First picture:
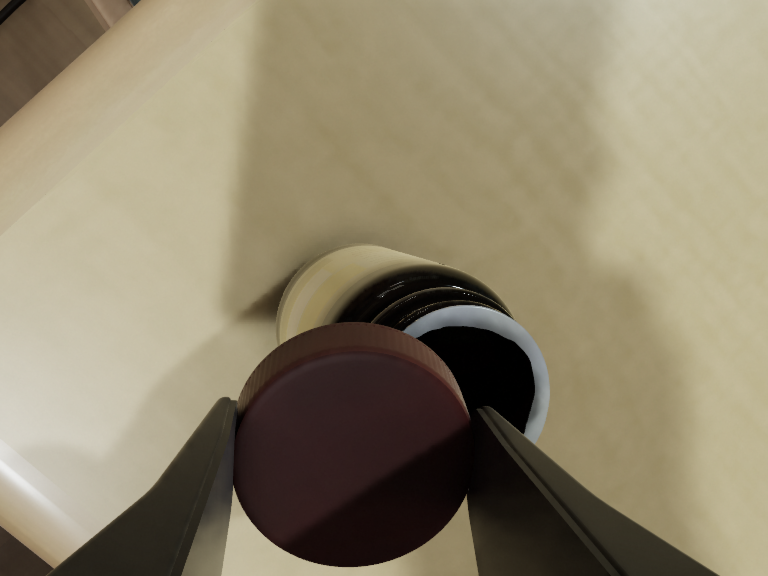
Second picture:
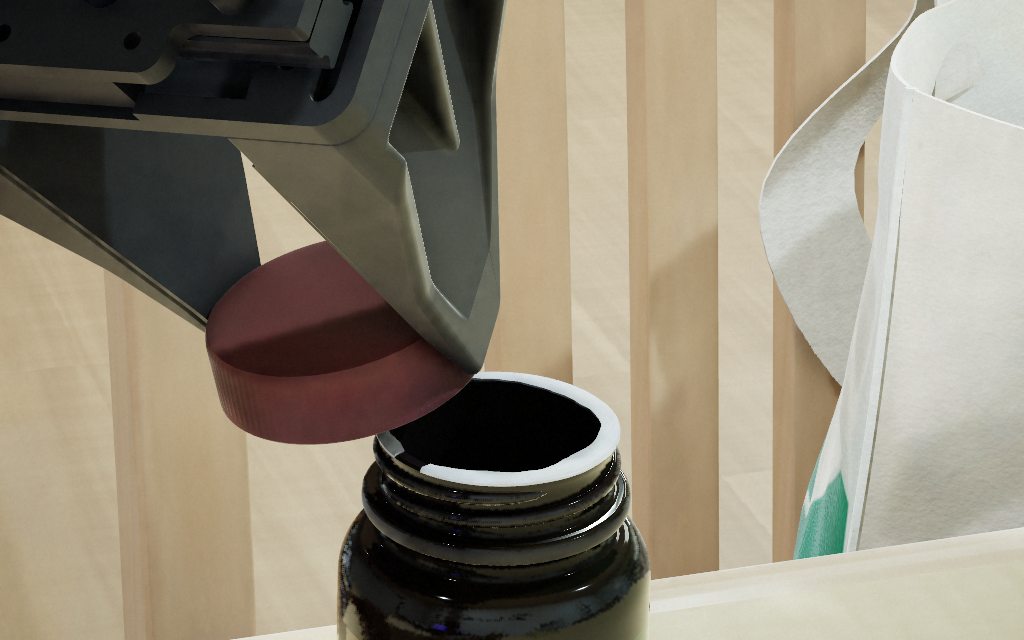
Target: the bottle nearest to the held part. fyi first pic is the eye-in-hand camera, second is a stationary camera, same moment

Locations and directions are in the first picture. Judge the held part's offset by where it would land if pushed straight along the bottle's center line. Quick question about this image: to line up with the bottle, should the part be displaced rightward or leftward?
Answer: It should be displaced rightward.
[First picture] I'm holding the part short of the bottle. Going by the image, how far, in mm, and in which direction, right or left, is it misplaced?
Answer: 23 mm, left
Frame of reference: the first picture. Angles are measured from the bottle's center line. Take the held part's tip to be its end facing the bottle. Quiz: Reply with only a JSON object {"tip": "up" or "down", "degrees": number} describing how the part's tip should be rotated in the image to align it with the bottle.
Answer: {"tip": "down", "degrees": 10}
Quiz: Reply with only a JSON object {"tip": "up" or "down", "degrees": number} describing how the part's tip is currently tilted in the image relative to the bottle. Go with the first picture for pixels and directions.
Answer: {"tip": "up", "degrees": 10}
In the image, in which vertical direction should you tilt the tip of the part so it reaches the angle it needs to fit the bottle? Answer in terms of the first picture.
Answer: Down
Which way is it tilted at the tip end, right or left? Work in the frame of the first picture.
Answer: right
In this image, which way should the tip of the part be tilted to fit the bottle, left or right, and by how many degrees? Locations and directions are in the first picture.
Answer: Left, 9 degrees
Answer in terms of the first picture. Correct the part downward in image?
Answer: No
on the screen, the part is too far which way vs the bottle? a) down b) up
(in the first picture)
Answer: a
